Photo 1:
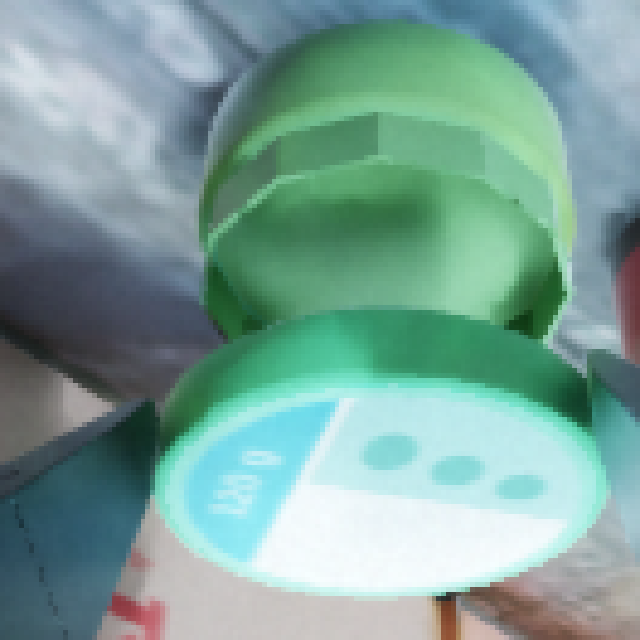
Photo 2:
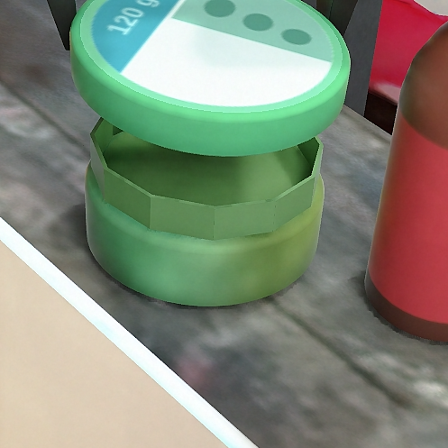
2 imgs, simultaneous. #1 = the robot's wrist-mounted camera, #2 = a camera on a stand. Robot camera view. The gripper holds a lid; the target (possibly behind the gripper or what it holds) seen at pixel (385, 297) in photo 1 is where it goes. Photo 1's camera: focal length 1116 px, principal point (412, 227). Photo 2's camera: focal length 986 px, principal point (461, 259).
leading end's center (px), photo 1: (382, 434)
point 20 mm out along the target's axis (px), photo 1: (385, 370)
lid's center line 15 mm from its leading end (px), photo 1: (382, 501)
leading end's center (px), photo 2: (212, 78)
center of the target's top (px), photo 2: (210, 139)
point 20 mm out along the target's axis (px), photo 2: (213, 91)
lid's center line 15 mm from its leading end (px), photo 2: (215, 39)
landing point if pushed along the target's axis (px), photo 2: (208, 152)
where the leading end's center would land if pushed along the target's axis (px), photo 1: (383, 322)
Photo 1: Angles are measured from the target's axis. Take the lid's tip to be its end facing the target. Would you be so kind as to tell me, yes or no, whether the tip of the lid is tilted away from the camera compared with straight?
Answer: No
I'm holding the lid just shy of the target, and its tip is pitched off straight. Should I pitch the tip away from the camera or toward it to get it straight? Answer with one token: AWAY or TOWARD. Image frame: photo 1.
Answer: AWAY
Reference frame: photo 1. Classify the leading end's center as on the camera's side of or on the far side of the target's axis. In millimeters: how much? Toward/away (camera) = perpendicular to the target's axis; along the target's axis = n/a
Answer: far side, 8 mm
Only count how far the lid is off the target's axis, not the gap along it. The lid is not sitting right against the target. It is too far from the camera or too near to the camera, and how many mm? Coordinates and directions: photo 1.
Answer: Too far from the camera, by 8 mm.
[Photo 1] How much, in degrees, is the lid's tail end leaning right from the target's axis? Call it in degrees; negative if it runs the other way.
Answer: 1
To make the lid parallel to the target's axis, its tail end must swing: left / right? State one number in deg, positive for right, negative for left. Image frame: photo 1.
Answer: -1
